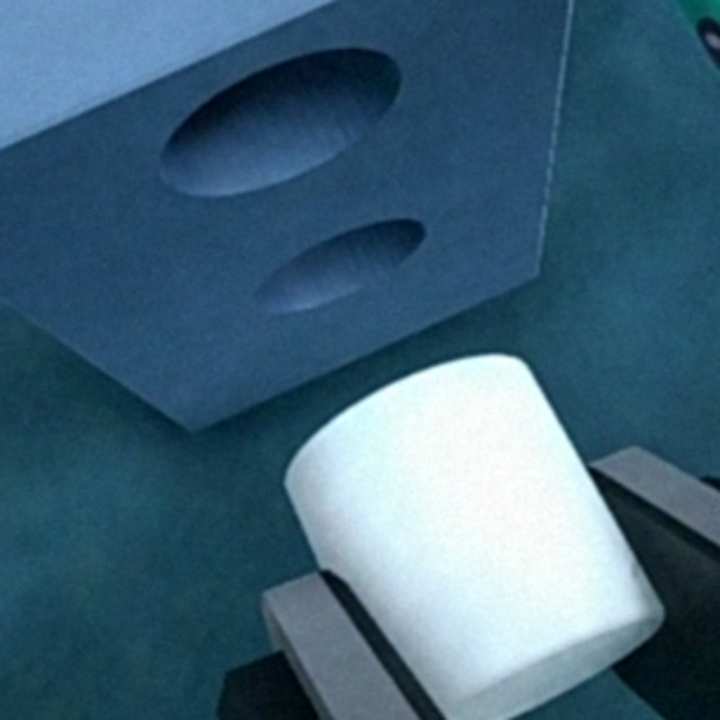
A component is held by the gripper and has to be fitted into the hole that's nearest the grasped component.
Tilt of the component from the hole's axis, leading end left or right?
left

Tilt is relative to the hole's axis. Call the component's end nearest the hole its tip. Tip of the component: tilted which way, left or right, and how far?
2° to the left

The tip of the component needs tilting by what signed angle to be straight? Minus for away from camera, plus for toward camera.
+10°

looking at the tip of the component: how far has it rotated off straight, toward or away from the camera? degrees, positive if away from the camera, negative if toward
+10°

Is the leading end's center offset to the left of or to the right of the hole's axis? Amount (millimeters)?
1.1 mm left

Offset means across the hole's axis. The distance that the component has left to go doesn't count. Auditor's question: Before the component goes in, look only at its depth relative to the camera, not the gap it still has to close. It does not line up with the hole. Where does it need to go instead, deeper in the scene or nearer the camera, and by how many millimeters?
Nearer the camera, 4.1 mm

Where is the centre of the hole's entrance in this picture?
(282, 126)

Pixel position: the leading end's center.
(408, 430)

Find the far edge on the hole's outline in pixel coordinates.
(303, 172)

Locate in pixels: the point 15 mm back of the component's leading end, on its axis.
(481, 577)

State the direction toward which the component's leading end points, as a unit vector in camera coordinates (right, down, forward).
[-0.40, -0.77, 0.50]

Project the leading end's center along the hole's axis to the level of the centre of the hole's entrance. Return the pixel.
(279, 146)
